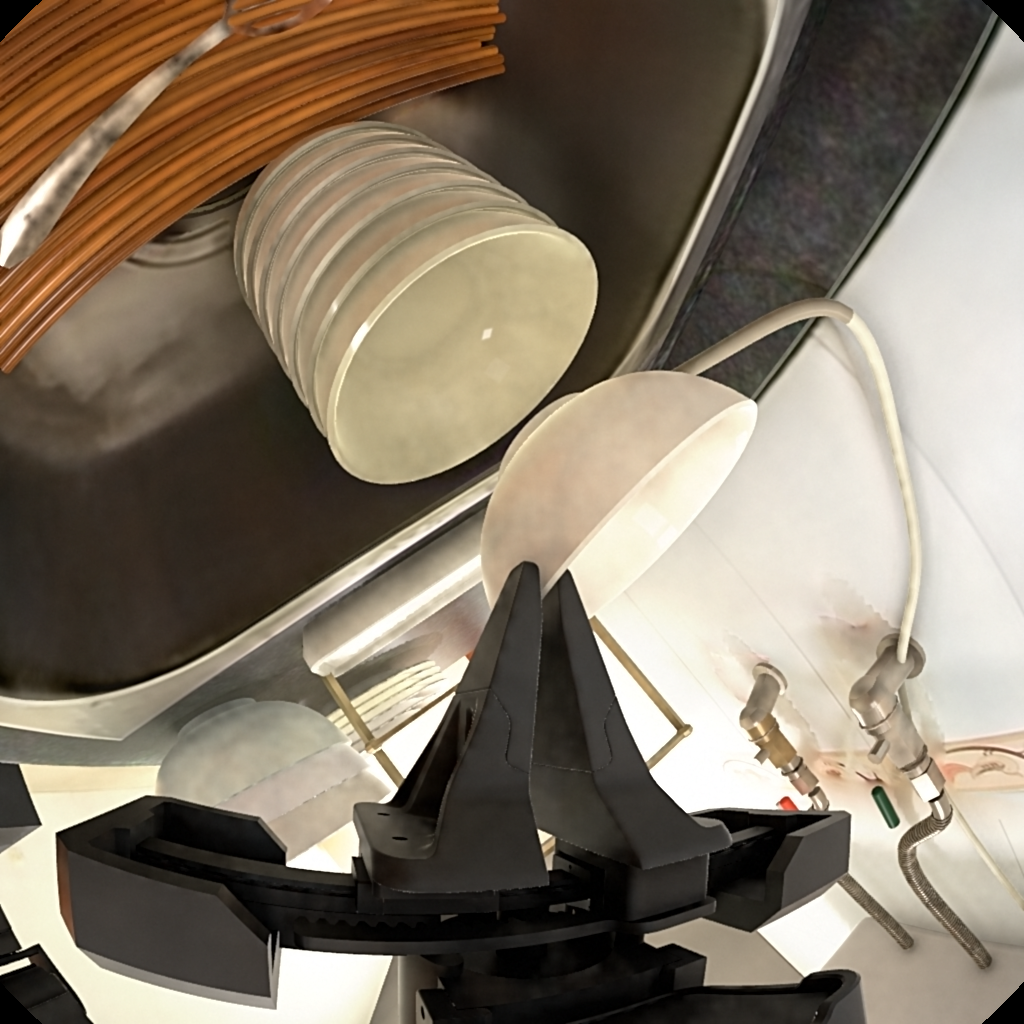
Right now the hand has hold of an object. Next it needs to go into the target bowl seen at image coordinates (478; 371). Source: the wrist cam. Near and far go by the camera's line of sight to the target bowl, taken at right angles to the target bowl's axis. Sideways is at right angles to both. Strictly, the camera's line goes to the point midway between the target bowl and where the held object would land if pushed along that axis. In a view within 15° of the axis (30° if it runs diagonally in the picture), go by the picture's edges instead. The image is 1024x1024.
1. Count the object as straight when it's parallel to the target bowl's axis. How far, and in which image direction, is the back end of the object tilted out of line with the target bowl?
4° to the right
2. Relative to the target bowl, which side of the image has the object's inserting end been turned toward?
Left
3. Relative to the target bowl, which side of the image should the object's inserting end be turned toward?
Right
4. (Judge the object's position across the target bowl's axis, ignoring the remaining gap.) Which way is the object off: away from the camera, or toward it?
away
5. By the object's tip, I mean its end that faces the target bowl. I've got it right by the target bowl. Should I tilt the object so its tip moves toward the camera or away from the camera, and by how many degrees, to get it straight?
Tip toward the camera, 6°
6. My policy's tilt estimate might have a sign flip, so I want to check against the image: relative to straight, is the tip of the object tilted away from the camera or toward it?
The tip is tilted away from the camera.
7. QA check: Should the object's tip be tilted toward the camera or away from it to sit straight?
The tip should be tilted 6° toward the camera.
